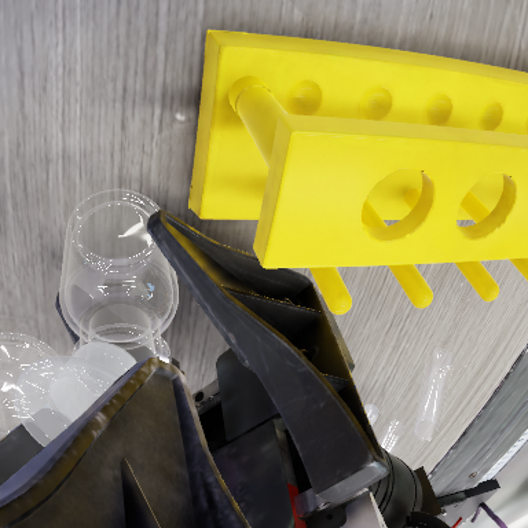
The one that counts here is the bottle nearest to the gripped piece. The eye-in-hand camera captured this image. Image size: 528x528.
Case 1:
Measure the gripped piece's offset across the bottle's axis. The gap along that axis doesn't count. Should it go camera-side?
No.
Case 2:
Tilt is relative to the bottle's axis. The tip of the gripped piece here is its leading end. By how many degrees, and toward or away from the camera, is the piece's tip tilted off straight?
11 degrees, away from the camera.
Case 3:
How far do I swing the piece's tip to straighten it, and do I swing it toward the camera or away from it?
11°, toward the camera
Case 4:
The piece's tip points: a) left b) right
b
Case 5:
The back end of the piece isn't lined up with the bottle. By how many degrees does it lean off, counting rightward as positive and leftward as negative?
-20°
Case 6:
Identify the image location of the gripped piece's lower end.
(107, 371)
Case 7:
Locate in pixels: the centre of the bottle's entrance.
(121, 366)
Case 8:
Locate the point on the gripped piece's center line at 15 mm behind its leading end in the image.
(88, 403)
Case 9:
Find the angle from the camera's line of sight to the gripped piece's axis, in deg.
43°
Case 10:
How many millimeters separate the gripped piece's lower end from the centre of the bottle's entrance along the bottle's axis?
13.5 mm
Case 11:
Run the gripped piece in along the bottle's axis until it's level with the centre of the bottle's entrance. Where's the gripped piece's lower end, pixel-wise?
(106, 338)
